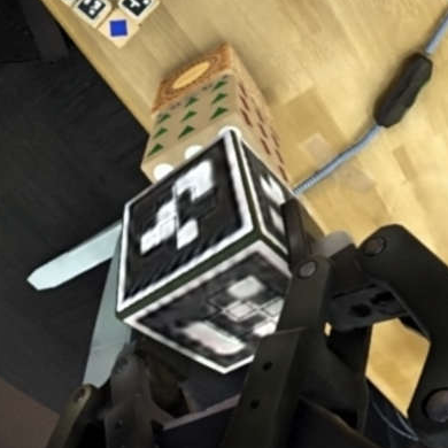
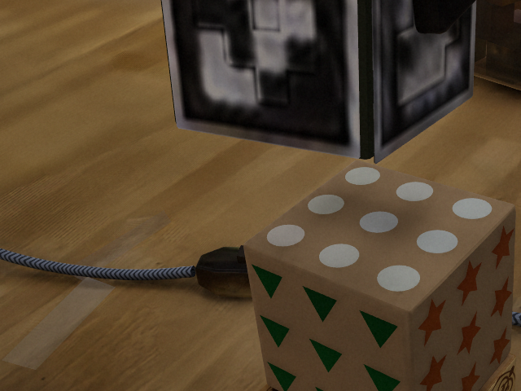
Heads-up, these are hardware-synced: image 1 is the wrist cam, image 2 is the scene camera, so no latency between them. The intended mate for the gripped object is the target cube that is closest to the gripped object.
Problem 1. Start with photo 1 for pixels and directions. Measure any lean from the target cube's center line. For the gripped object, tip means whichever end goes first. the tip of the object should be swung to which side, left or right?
right

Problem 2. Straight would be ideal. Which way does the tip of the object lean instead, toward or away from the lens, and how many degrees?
Toward the lens, 5.0°

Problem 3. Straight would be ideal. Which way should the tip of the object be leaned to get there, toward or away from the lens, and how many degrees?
Away from the lens, 5.0°

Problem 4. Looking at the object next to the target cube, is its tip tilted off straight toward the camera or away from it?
Its tip is tilted off toward the camera.

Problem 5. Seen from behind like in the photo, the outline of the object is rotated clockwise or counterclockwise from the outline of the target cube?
counterclockwise

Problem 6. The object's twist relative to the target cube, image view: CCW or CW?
CCW

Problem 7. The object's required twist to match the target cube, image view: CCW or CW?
CW

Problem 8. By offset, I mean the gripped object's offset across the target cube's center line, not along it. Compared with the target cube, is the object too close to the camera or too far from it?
Too close

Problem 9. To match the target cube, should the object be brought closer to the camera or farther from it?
Farther

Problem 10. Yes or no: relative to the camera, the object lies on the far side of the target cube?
No
